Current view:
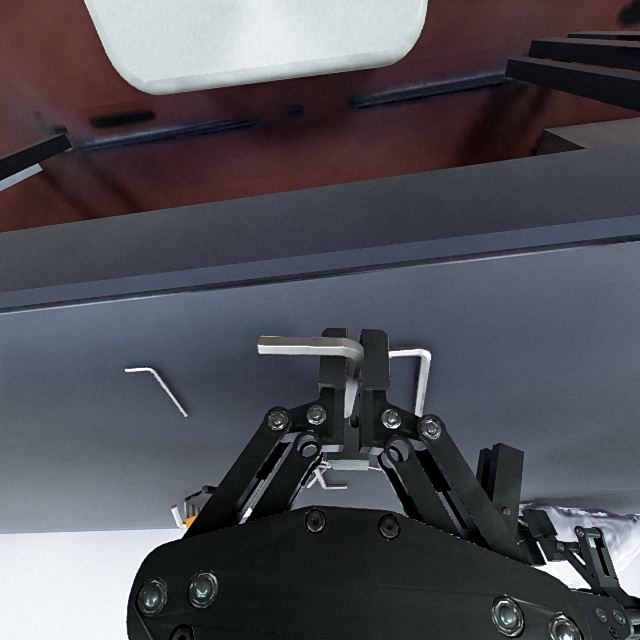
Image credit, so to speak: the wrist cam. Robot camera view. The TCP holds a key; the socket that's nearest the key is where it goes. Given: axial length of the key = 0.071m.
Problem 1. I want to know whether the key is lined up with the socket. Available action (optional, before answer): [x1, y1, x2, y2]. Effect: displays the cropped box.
[290, 370, 390, 470]
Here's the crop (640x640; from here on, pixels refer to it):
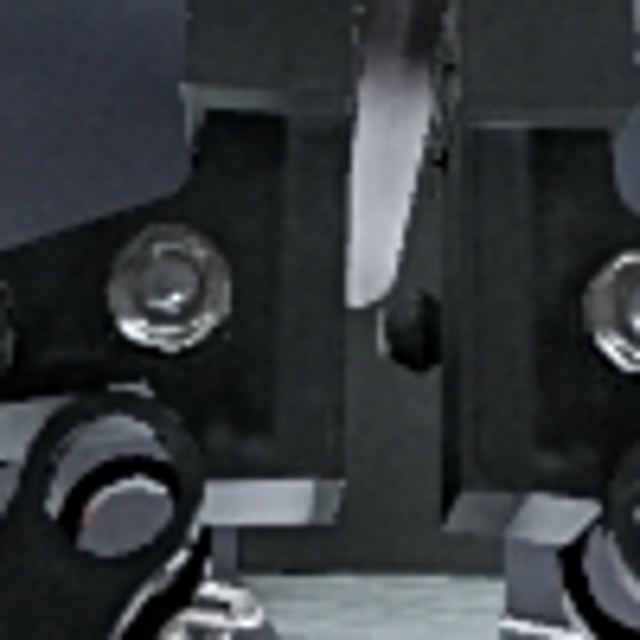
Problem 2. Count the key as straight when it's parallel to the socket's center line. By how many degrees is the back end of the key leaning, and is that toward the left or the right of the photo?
5.0°, toward the right.
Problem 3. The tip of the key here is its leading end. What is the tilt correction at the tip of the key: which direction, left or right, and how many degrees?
Right, 5.0°
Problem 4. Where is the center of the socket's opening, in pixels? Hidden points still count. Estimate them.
(418, 330)
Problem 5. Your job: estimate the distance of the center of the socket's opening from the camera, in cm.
18.3 cm
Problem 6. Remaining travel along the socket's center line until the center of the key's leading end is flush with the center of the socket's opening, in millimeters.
Hard to tell when looking along the axis: probably 25 to 44 mm. A look from the side would help.
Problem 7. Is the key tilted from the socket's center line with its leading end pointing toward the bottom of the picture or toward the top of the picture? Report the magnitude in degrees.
up, 0.6°
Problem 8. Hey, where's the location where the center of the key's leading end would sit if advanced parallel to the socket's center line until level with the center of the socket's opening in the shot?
(373, 365)
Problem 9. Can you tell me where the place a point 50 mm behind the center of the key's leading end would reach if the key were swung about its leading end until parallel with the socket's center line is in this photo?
(311, 6)
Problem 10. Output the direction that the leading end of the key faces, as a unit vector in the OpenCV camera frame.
[0.03, 0.50, 0.86]
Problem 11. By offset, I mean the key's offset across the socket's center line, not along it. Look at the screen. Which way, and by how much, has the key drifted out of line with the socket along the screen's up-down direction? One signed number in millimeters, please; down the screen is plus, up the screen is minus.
+2.7 mm
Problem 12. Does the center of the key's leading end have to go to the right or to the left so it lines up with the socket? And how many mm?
right, 3.9 mm
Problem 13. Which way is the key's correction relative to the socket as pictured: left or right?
Right
